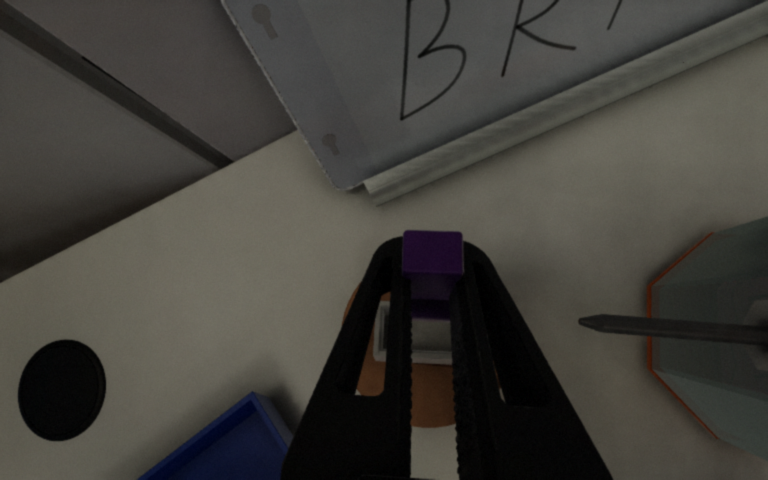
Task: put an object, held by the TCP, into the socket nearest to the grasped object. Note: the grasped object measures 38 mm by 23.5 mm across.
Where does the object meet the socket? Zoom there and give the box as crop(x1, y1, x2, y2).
crop(250, 100, 630, 480)
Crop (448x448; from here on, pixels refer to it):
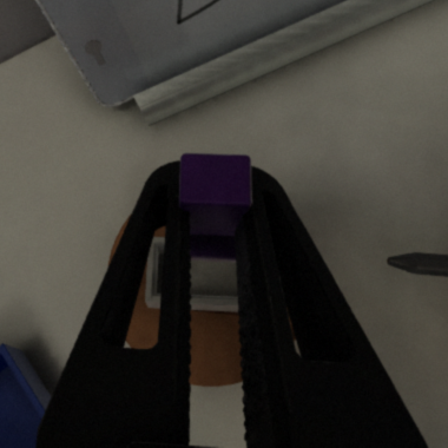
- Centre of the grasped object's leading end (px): [199, 278]
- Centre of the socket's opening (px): [206, 279]
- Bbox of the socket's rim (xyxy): [153, 243, 258, 317]
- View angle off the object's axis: 11°
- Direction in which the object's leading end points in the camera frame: [0.04, 0.38, 0.92]
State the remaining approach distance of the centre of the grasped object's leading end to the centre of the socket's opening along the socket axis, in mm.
Can't tell exactly from nearly end-on: roughly 0 to 21 mm. A side view would settle it.
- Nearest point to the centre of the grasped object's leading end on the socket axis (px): [204, 280]
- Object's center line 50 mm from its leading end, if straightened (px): [187, 287]
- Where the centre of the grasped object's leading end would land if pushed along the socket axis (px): [201, 278]
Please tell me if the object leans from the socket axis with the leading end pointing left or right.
Left
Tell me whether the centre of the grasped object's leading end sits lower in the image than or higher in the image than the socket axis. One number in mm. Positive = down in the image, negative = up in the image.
-0.6
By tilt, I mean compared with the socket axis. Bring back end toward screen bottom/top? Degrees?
Toward screen bottom, 13°
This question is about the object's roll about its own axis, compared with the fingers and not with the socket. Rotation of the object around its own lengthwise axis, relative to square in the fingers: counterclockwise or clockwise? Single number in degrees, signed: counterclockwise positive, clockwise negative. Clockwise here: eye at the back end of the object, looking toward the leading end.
1
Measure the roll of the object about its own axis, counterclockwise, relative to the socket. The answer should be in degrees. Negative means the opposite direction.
4
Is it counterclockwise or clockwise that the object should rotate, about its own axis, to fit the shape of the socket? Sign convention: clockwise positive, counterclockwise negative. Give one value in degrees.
4
